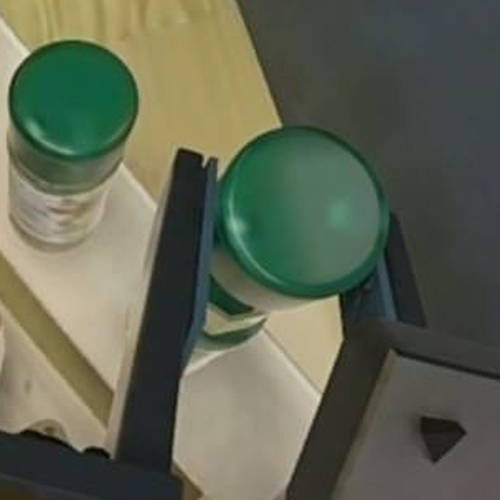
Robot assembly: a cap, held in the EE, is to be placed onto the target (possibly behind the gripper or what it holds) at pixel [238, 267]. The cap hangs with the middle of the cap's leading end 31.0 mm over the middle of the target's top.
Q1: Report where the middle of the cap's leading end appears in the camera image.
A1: (274, 233)
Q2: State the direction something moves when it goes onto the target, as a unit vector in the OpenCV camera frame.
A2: [-0.27, 0.30, 0.92]
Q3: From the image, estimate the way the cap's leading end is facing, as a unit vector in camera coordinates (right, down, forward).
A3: [-0.26, 0.23, 0.94]
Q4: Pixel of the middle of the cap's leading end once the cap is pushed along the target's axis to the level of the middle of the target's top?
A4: (237, 267)
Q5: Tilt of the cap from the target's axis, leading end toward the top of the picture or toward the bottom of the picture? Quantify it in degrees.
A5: 4 degrees up
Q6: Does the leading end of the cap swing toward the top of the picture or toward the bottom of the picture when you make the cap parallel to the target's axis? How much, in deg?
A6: 4 degrees down
